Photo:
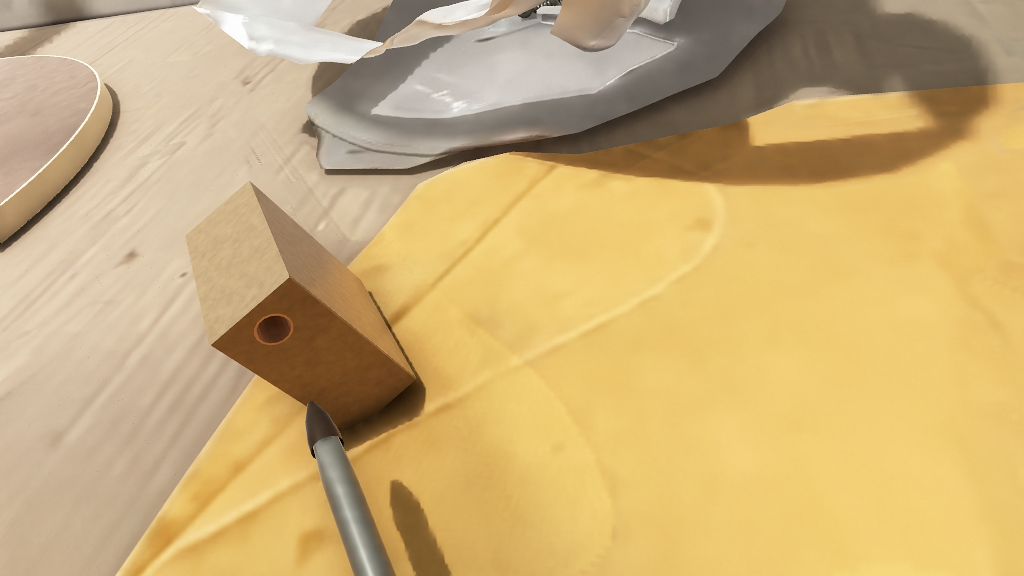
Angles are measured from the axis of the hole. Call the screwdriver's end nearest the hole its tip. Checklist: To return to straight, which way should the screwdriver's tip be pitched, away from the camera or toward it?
The tip should be pitched 3° away from the camera.

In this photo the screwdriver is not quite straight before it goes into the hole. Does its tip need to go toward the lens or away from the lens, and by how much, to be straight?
Away from the lens, 3°

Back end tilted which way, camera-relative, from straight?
Away from the camera.

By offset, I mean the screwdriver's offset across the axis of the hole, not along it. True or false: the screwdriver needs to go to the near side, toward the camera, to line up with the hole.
True

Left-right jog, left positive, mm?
2 mm
